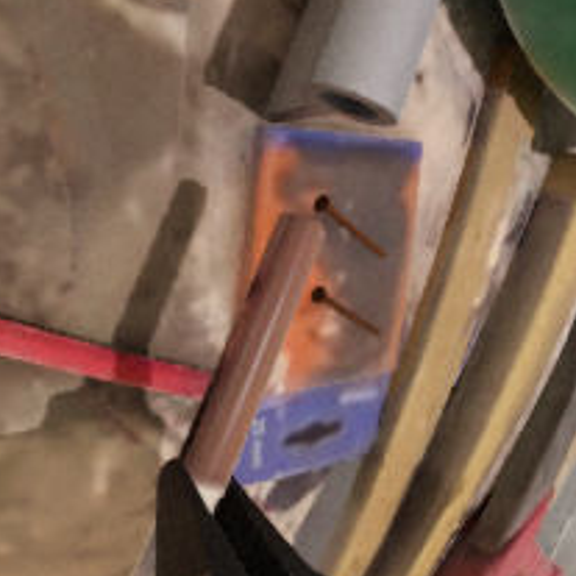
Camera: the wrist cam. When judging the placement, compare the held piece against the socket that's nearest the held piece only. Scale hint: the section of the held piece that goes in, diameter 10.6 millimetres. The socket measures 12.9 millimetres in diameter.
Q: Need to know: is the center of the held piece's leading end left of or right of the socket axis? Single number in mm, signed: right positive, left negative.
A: -0.3
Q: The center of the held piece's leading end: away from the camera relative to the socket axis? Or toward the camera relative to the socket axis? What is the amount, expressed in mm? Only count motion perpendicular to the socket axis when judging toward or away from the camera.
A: Hard to tell from this view: somewhere between 7.0 mm toward and 3.0 mm away. I'd look again from closer, or from another side.
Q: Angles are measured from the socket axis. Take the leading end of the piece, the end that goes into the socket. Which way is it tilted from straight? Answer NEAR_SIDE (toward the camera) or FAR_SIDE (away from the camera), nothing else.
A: FAR_SIDE
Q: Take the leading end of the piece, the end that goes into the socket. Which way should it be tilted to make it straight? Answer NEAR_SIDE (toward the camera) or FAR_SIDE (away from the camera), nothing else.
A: NEAR_SIDE
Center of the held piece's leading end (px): (304,218)
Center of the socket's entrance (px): (348,105)
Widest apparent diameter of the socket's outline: 64 px
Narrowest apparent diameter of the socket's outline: 16 px
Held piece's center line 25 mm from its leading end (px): (257,336)
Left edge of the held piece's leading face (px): (280,209)
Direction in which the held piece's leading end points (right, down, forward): [0.37, -0.92, 0.16]
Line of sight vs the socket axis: 75.4 degrees
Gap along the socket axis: 24.6 mm
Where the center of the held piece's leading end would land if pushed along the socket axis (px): (347,104)
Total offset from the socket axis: 0.3 mm
